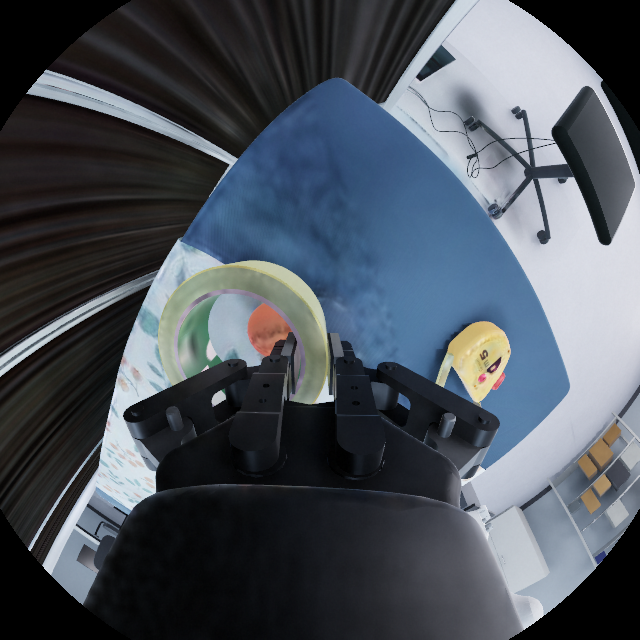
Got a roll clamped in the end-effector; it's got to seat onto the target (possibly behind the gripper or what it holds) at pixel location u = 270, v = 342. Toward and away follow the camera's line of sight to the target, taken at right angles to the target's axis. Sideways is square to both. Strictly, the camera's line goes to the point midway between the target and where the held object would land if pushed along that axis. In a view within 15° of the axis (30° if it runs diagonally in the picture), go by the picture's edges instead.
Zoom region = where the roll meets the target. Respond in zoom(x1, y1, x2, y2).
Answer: zoom(140, 220, 360, 440)
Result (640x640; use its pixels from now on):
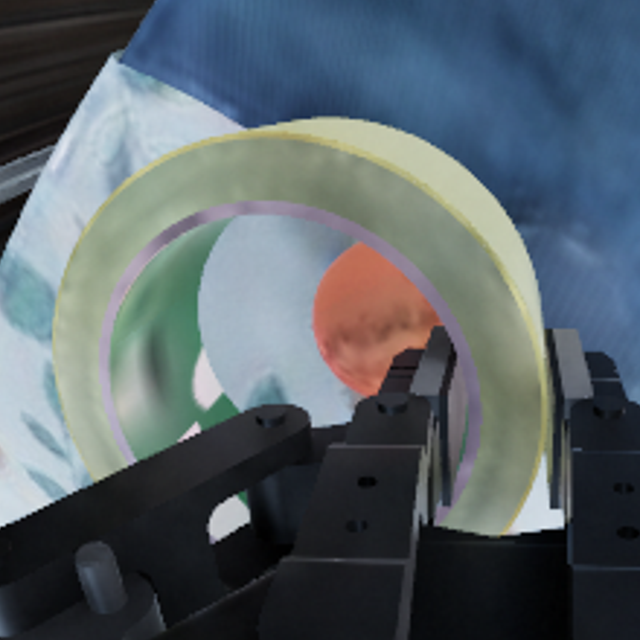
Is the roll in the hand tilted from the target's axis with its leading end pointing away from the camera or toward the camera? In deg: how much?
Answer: Away, 6 degrees
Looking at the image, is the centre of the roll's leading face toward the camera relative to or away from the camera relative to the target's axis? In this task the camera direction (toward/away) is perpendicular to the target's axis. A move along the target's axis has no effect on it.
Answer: Toward
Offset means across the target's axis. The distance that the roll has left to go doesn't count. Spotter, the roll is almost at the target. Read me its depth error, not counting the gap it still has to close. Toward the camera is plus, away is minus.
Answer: +6.0 mm
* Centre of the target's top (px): (380, 356)
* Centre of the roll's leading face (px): (333, 328)
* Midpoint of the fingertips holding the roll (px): (504, 383)
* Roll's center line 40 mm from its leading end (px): (286, 391)
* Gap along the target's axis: 8.0 mm
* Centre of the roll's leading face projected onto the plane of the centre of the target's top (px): (340, 315)
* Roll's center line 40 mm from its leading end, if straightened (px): (288, 412)
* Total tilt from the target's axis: 7 degrees
